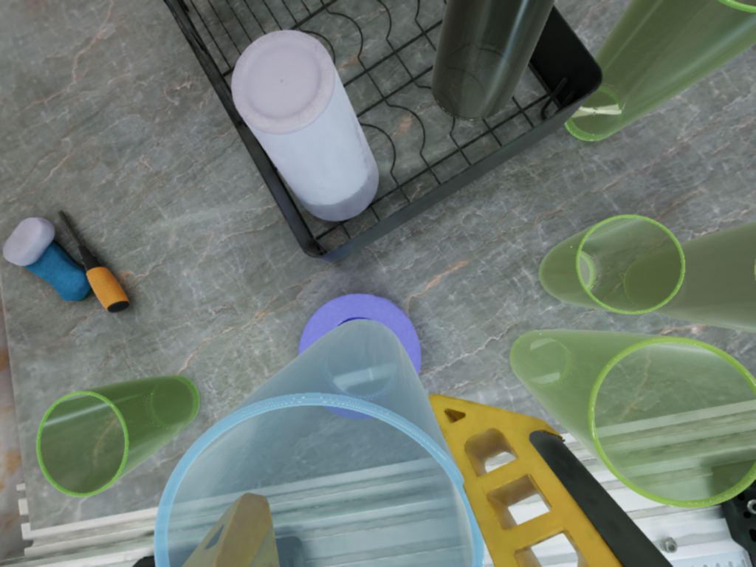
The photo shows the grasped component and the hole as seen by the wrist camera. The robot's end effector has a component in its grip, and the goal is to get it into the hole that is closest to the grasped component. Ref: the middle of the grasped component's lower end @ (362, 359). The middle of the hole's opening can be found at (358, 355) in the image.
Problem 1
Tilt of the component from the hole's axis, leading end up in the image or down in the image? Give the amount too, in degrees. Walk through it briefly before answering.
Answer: Leading end at (362, 359)
50 mm back along its center line: (355, 389)
If it were straight, that would be at (349, 379)
The difference has a component of 10.6 px down in the image
At about 1.75 px/mm, that's 10.6 / 1.75 = 6.1 mm
Its back end leans asin(6.1 / 50) = 7° that way, so its leading end points up in the image
Answer: Up, 7°
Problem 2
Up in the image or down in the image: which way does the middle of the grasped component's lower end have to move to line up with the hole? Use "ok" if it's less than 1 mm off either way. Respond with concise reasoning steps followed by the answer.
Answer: Leading end at (362, 359), hole at (358, 355)
Gap along the axis ≈ 38.3 mm
Pushed straight in, it lands at (369, 350)
Its miss has a component of 6.1 px up in the image
Scale that way ≈ 1.11 px/mm
Offset = 6.1 / 1.11 = 5.5 mm
Answer: Down
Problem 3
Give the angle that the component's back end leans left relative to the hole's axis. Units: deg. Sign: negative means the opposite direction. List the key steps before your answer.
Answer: Leading end at (362, 359)
50 mm back along its center line: (355, 389)
If it were straight, that would be at (349, 379)
The difference has a component of 6.0 px right
At about 1.7 px/mm, that's 6.0 / 1.7 = 3.5 mm
Its back end leans asin(3.5 / 50) = 4° that way, so its leading end points left
Answer: -4
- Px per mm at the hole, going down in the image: 1.1
